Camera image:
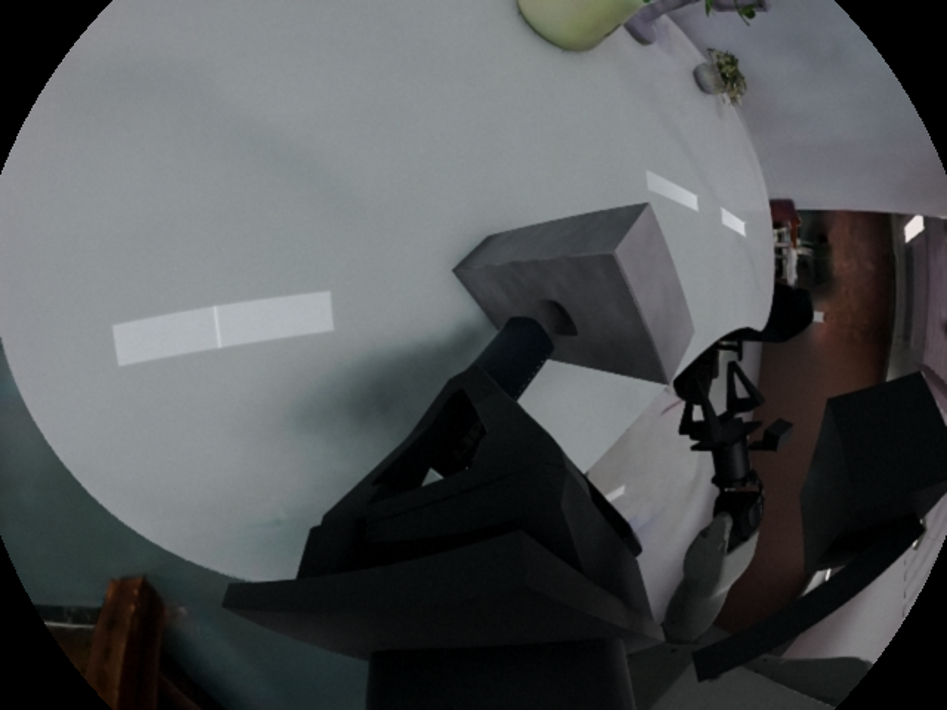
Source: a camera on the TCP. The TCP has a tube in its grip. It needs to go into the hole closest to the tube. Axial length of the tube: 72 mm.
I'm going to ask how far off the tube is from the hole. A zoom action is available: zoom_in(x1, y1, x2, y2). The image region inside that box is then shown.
zoom_in(400, 250, 610, 460)
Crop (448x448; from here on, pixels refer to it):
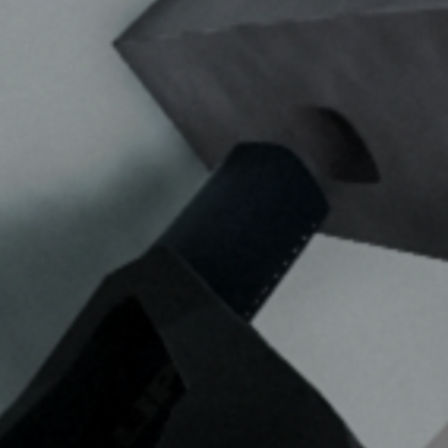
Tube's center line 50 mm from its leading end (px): [136, 368]
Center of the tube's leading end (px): [284, 179]
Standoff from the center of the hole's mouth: 11 mm
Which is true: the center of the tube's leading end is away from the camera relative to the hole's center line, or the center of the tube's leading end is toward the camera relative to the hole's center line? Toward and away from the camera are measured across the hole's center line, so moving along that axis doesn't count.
Away
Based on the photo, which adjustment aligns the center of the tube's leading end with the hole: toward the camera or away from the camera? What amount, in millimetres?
Toward, 4 mm
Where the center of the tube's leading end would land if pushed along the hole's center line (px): [313, 142]
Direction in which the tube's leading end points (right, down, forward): [0.60, -0.72, 0.35]
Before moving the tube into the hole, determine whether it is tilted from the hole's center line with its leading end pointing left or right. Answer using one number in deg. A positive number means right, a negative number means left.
-2
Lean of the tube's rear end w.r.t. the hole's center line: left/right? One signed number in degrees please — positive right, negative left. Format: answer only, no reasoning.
2
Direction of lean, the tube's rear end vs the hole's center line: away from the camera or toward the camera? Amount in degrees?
Toward, 4°
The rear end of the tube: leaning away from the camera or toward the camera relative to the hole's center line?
Toward
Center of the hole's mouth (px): [332, 145]
